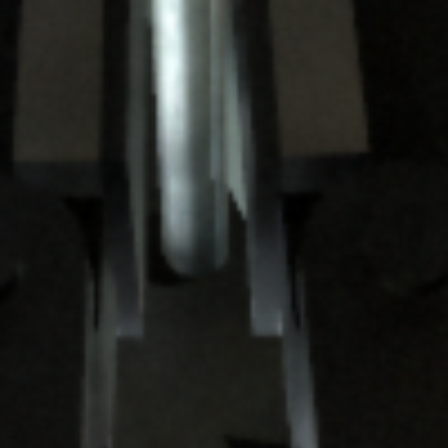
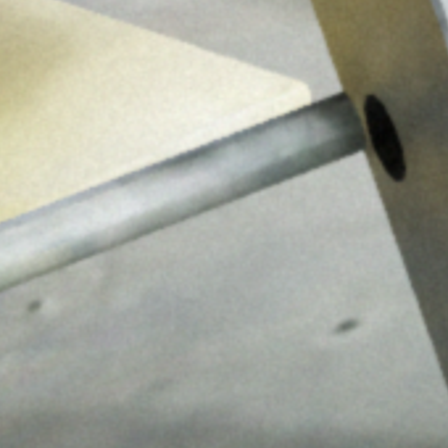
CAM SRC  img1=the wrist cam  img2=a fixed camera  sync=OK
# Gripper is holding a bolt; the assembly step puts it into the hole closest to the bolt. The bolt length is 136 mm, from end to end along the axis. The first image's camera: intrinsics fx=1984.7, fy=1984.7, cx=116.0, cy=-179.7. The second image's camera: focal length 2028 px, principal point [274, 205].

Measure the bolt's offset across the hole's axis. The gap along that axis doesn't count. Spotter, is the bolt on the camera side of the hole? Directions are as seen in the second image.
No
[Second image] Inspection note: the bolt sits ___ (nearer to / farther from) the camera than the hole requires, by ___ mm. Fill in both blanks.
Farther from, 1.7 mm
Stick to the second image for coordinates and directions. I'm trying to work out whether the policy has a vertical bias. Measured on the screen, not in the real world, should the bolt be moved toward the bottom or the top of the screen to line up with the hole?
Bottom
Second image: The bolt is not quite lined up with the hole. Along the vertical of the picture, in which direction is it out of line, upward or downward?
Upward
